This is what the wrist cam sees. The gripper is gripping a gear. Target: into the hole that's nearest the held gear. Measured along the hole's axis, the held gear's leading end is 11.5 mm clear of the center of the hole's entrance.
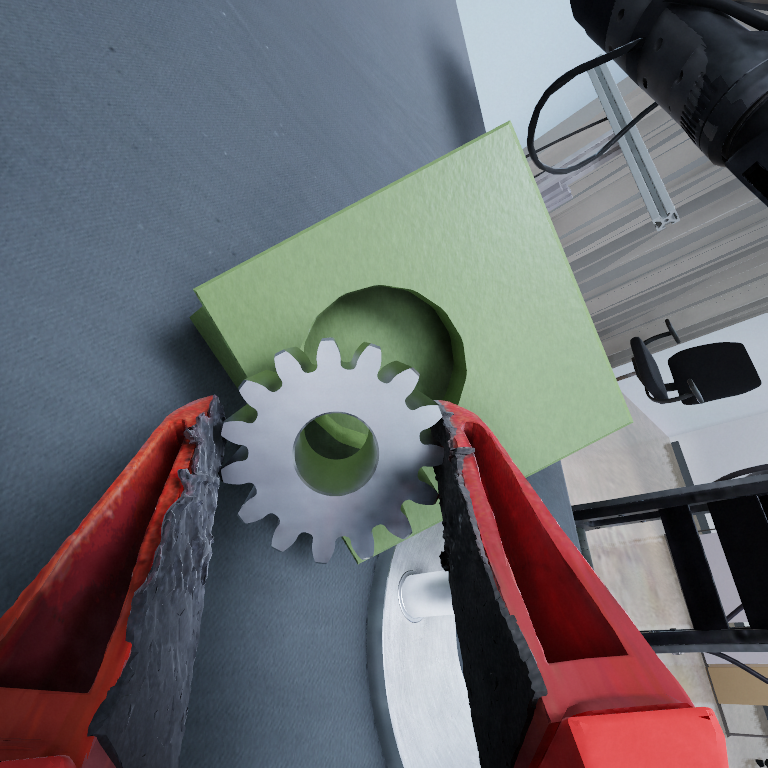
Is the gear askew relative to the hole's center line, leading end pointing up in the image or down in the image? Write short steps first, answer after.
Leading end at [336, 427]
20 mm back along its center line: [336, 447]
If it were straight, that would be at [335, 457]
The difference has a component of 9.6 px up in the image
At about 4.88 px/mm, that's 9.6 / 4.88 = 2.0 mm
Its rear end leans asin(2.0 / 20) = 6° that way, so its leading end points down in the image
So: down

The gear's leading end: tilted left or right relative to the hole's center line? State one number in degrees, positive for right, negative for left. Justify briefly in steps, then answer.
Leading end at [336, 427]
20 mm back along its center line: [336, 447]
If it were straight, that would be at [335, 457]
The difference has a component of 1.4 px right
At about 5.15 px/mm, that's 1.4 / 5.15 = 0.3 mm
Its rear end leans asin(0.3 / 20) = 1° that way, so its leading end points left
So: -1

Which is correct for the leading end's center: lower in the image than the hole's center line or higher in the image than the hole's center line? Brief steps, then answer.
Leading end at [336, 427], hole at [383, 371]
Gap along the axis ≈ 11.5 mm
Pushed straight in, it lands at [337, 415]
Its miss has a component of 42.6 px down in the image
Scale that way ≈ 3.77 px/mm
Offset = 42.6 / 3.77 = 11.3 mm
So: lower

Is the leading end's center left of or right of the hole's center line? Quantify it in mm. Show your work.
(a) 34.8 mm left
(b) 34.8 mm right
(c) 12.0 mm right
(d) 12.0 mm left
Leading end at [336, 427], hole at [383, 371]
Gap along the axis ≈ 11.5 mm
Pushed straight in, it lands at [337, 415]
Its miss has a component of 46.4 px left
Scale that way ≈ 3.86 px/mm
Offset = 46.4 / 3.86 = 12.0 mm
So: d
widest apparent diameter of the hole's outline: 169 px
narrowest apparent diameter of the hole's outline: 165 px
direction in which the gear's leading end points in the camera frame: [-0.09, -0.10, 0.99]
